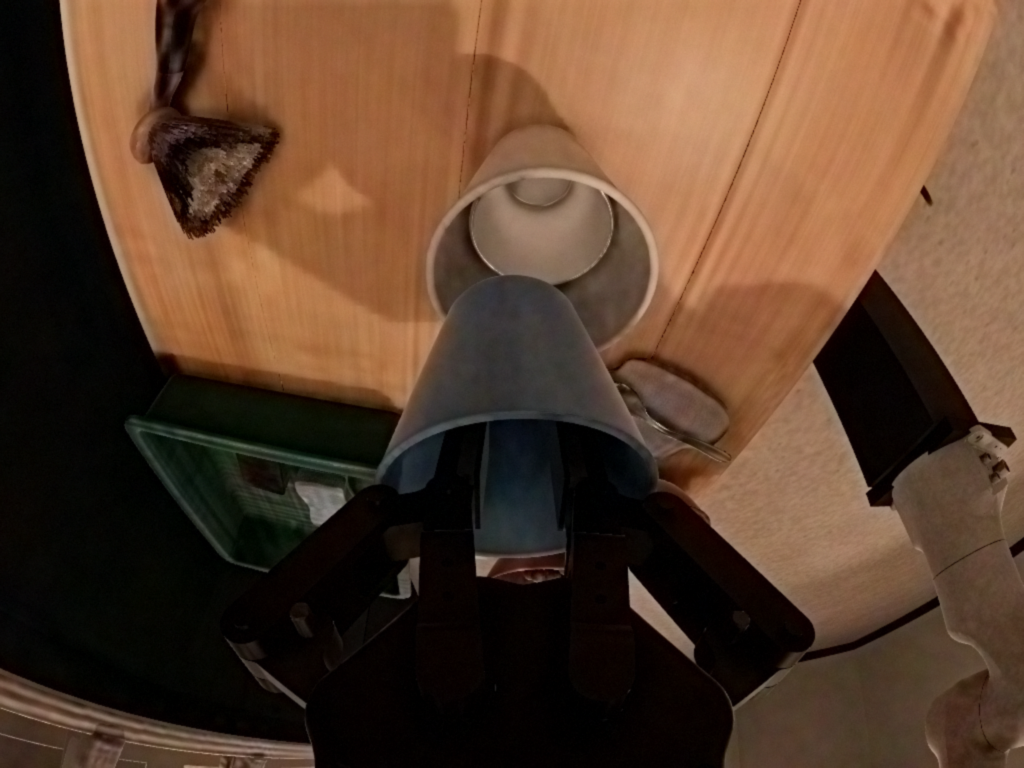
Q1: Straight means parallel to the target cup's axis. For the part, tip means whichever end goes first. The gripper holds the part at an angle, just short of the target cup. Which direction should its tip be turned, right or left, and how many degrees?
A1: Right, 3.1 degrees

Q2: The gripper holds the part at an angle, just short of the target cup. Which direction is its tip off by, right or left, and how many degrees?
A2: Left, 3.1 degrees

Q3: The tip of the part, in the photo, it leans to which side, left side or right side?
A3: left

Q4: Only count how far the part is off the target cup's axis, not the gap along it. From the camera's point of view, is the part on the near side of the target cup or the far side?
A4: The far side.

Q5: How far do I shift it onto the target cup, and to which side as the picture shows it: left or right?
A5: 11.7 mm to the right

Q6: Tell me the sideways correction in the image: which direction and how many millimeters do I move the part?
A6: Right, 11.7 mm

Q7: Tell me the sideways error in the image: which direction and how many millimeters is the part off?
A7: Left, 11.7 mm
